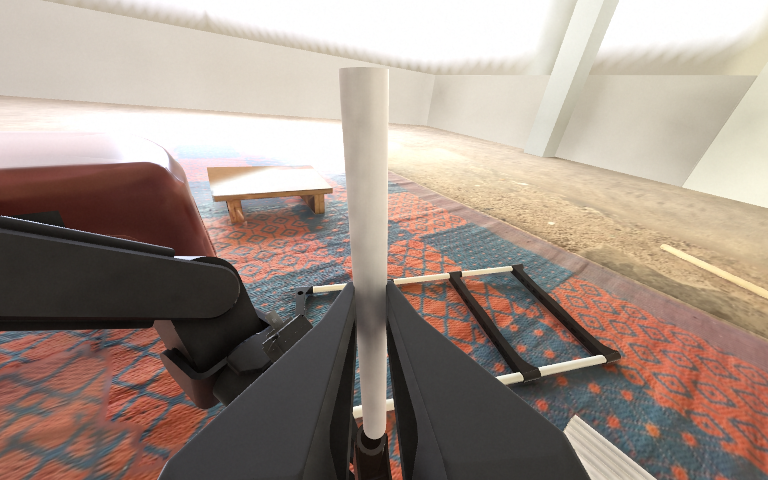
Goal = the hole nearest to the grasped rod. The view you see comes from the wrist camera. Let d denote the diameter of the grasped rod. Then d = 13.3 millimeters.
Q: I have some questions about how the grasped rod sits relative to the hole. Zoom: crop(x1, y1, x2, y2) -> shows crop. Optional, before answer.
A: crop(300, 340, 440, 480)
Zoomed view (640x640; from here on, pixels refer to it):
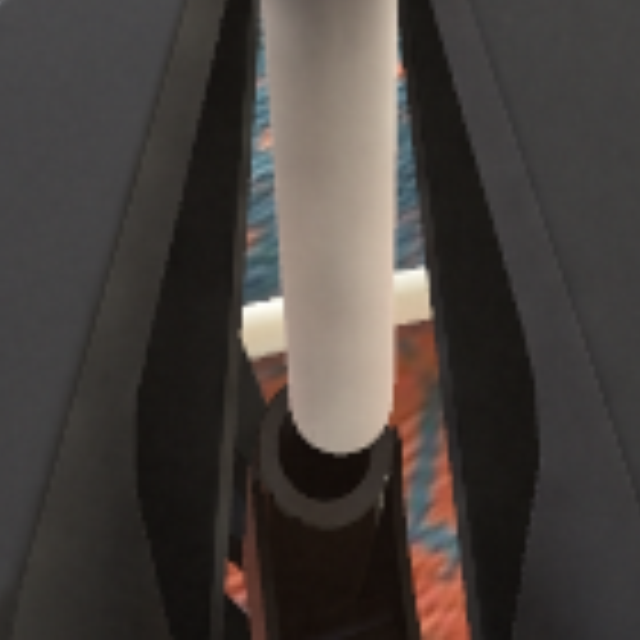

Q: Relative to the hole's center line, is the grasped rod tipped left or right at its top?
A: left

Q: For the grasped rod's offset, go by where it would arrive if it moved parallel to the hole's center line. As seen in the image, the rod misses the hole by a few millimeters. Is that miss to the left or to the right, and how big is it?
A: To the right, 1.1 mm

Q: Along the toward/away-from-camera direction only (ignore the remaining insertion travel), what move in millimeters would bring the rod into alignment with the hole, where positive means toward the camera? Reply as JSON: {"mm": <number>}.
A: {"mm": -4.1}

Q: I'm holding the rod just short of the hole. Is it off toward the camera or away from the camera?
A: It's off toward the camera.
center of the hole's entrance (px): (325, 444)
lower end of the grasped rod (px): (341, 394)
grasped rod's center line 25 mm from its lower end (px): (338, 282)
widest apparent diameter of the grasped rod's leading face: 115 px
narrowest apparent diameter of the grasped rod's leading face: 102 px
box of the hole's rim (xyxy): [276, 390, 372, 501]
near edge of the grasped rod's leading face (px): (331, 453)
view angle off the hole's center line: 24 deg
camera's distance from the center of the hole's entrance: 21.1 cm
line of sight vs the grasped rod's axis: 26 deg
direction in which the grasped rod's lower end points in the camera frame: [0.00, 0.88, 0.48]
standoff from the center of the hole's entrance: 22.6 mm
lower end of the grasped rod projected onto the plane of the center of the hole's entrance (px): (326, 479)
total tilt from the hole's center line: 6 deg
